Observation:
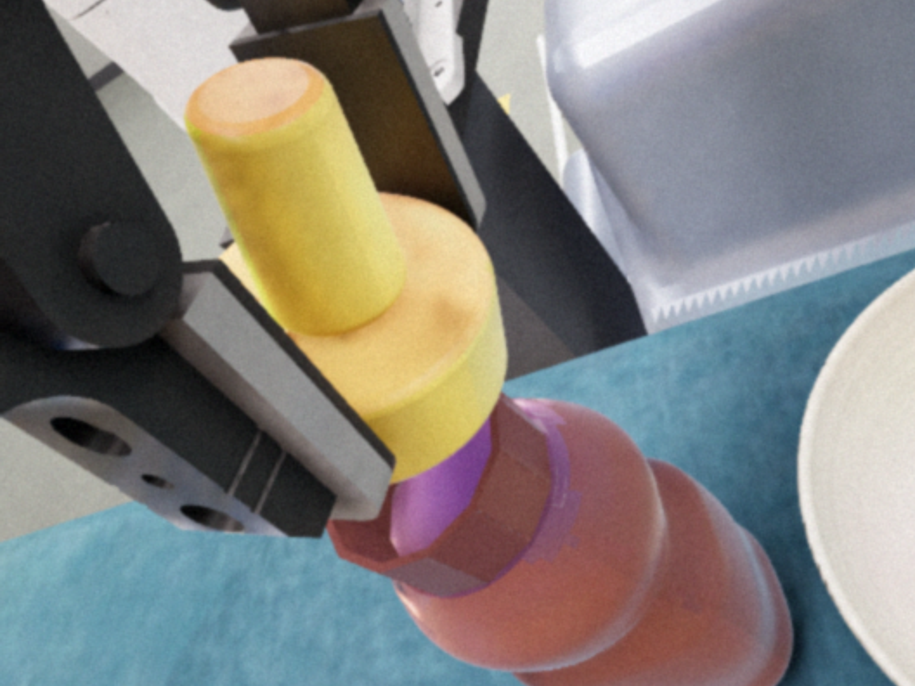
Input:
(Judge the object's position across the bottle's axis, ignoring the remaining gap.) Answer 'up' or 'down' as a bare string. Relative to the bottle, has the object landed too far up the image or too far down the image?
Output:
up

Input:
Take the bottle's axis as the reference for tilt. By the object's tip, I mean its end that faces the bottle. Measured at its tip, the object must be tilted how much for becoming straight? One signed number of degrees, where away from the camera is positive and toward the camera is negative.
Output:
-20°

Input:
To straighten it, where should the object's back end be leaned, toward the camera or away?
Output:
It should be leaned away from the camera.

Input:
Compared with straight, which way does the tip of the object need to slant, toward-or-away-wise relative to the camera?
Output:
Toward the camera

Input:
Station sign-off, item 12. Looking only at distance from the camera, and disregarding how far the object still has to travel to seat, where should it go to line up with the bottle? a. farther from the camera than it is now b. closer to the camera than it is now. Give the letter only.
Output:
b

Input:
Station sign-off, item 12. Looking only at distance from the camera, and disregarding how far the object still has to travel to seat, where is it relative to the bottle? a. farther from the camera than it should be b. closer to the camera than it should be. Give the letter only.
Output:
a

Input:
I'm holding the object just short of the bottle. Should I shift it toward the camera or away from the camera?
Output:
I should shift it toward the camera.

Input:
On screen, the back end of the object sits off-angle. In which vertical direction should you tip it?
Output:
Down
